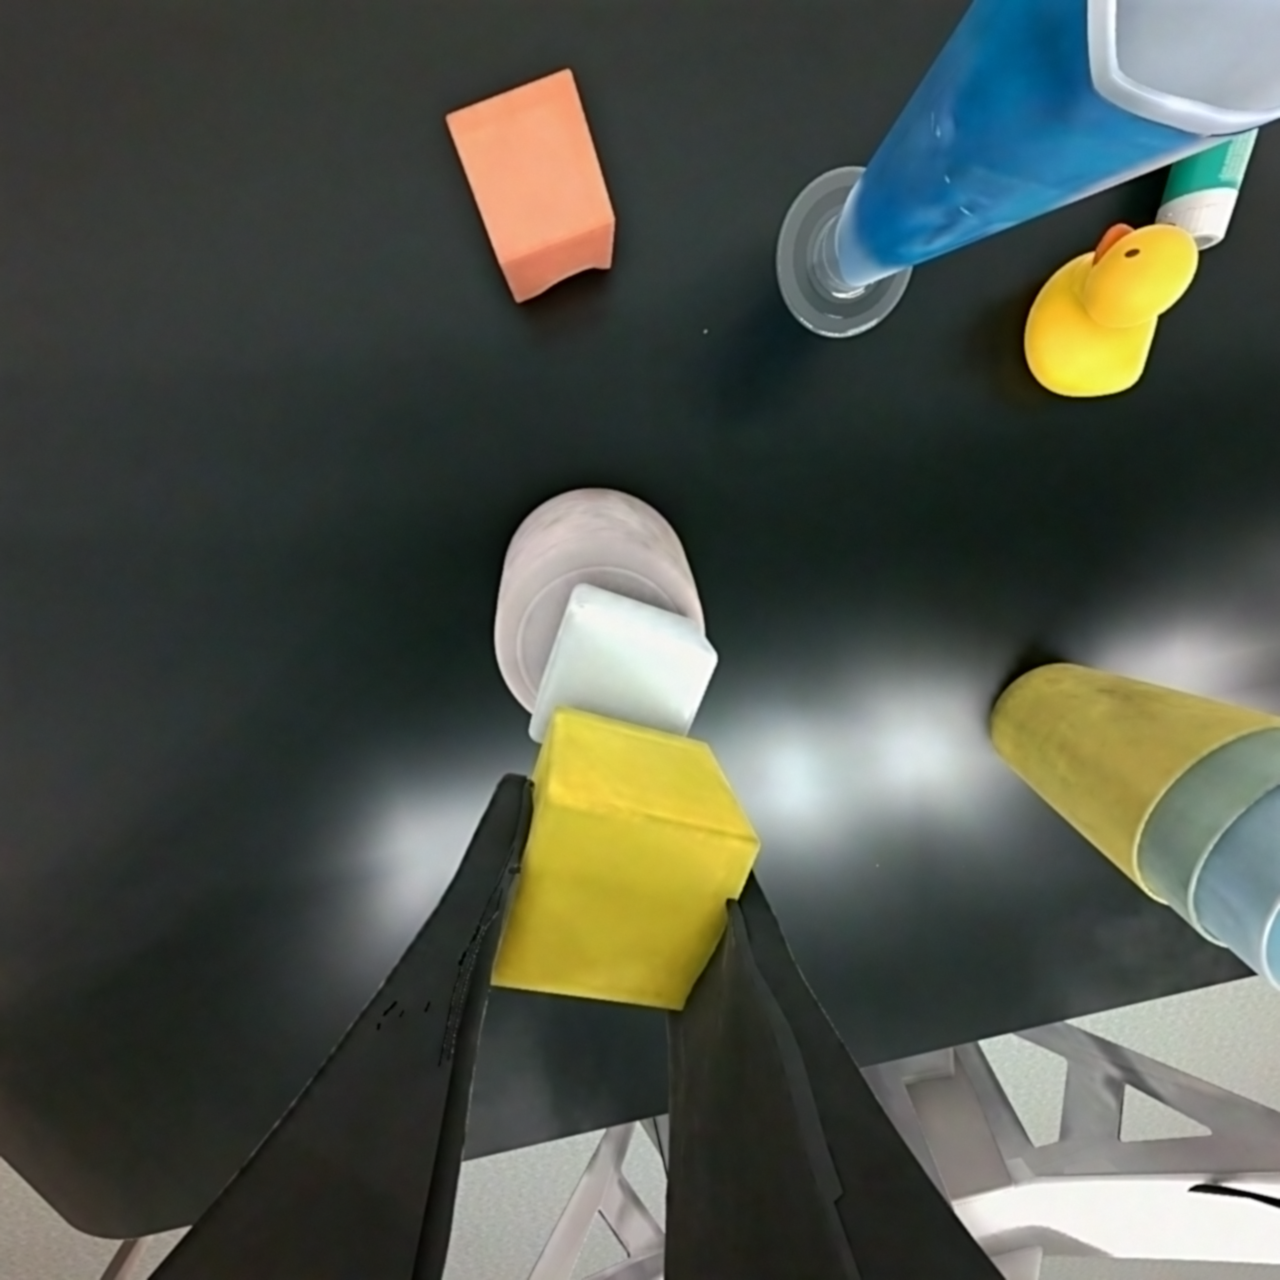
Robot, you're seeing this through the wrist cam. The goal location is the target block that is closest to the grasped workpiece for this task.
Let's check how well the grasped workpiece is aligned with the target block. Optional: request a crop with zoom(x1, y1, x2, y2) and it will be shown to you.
zoom(340, 580, 850, 1090)
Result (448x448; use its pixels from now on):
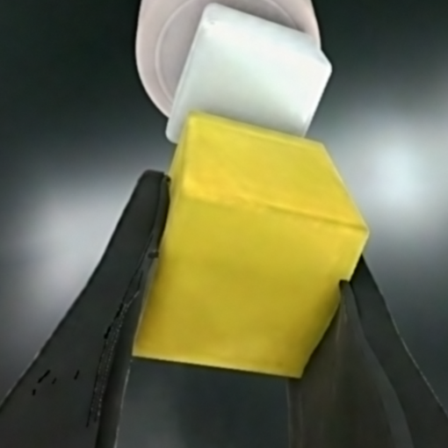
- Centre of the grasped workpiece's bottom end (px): (236, 187)
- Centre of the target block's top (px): (249, 106)
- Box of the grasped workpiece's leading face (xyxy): [150, 107, 323, 257]
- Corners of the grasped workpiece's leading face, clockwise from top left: (189, 107), (323, 142), (278, 257), (150, 232)
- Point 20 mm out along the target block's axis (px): (255, 149)
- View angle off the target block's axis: 26 deg
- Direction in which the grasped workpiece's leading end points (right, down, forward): [-0.12, -0.27, 0.96]
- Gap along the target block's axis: 3.1 mm
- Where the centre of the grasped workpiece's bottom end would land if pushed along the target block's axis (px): (236, 180)

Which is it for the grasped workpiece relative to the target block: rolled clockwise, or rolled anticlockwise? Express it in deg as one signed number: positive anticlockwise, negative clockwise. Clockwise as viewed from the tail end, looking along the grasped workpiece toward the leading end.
2

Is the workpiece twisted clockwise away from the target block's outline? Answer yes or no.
No

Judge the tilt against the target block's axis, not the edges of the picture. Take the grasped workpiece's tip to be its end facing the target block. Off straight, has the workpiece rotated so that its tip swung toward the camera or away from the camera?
Away from the camera

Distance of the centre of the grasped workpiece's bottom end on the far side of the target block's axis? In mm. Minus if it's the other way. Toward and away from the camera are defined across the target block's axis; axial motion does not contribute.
20.4

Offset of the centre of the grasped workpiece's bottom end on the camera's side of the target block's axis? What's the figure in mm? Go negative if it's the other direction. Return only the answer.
-20.4

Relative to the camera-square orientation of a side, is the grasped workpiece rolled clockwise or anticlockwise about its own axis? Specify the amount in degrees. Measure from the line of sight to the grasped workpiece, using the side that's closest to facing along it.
Clockwise, 23 deg

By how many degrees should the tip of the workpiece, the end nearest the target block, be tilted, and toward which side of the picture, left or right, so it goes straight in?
2° to the right

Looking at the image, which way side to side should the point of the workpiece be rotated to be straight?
Right
